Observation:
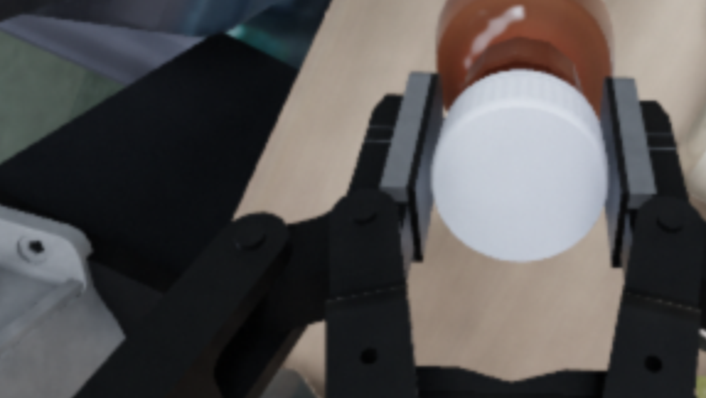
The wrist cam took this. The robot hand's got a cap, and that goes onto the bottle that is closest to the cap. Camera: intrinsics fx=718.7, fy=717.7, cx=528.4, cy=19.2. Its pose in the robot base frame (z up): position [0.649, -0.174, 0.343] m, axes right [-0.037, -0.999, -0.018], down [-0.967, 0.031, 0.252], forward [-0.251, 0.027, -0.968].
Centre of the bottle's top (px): [521, 116]
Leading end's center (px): [521, 143]
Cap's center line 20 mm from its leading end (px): [519, 184]
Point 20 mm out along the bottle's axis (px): [518, 149]
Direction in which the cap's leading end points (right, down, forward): [0.01, -0.28, 0.96]
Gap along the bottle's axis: 13.0 mm
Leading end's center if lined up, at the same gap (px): [519, 136]
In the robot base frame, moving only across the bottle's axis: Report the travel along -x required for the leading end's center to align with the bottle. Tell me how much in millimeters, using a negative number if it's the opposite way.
-1.6
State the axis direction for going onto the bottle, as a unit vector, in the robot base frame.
[0.00, 0.00, -1.00]
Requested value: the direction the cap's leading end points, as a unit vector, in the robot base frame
[0.03, 0.01, -1.00]
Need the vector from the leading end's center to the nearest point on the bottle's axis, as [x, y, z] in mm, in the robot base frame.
[1.6, 0.4, 0.0]
